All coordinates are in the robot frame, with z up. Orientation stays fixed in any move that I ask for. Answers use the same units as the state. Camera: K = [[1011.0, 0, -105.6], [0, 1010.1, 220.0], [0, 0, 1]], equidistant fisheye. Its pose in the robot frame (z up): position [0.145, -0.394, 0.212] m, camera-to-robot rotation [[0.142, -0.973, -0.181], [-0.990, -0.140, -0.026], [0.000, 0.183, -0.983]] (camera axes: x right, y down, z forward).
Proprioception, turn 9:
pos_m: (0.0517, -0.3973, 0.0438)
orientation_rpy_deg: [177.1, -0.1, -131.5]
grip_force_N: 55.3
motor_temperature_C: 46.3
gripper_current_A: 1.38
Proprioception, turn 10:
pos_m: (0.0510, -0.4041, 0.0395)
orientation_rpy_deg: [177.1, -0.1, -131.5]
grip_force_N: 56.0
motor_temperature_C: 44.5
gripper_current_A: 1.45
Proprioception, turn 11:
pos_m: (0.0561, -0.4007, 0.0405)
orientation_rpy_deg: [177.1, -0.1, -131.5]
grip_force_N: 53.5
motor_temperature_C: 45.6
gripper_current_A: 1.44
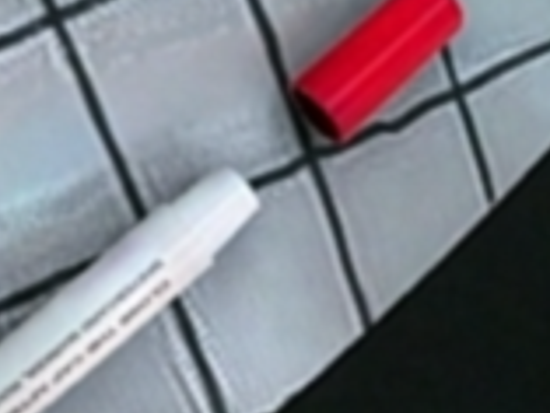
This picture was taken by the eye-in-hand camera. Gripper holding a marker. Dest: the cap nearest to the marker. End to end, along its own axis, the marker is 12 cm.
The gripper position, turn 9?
(0.0517, -0.3973, 0.0438)
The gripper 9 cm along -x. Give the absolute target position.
(-0.0339, -0.4007, 0.0405)
